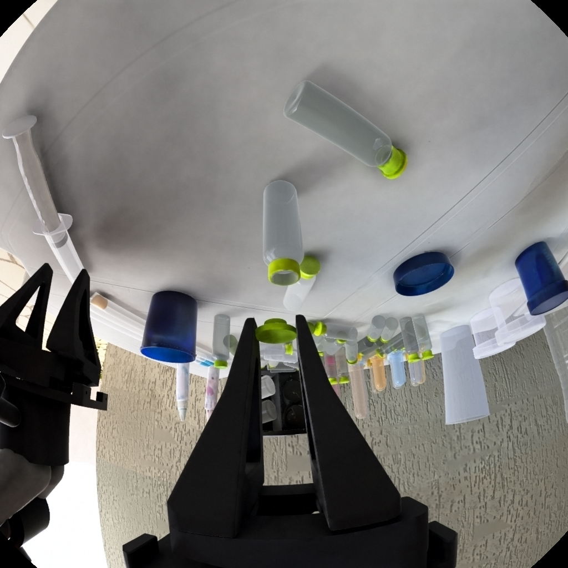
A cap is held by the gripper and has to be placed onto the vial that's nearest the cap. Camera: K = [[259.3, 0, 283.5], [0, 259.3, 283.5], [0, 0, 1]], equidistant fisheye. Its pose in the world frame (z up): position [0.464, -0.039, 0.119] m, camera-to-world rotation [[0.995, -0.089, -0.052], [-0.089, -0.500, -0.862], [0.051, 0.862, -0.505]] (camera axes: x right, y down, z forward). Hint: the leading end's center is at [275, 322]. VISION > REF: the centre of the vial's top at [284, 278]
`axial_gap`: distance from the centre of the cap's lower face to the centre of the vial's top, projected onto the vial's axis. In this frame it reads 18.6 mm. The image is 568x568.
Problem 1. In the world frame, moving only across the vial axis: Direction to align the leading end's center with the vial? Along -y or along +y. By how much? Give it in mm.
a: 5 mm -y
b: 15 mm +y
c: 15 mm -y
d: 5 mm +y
d
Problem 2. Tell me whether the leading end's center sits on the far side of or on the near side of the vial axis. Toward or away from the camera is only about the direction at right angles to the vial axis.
Far side
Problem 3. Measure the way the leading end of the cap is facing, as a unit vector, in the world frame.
[0.00, -0.03, -1.00]
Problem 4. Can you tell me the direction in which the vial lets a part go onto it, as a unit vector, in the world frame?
[0.00, 0.00, -1.00]
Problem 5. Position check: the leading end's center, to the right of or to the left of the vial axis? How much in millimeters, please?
Left, 5 mm
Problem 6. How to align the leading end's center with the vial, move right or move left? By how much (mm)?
Right, 5 mm
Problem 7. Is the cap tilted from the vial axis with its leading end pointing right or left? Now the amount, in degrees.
0 deg
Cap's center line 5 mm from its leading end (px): [275, 333]
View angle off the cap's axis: 66 deg
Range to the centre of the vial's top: 11.4 cm
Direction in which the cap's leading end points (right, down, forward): [-0.05, -0.85, 0.53]
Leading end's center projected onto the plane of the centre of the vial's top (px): [273, 284]
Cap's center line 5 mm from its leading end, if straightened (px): [275, 333]
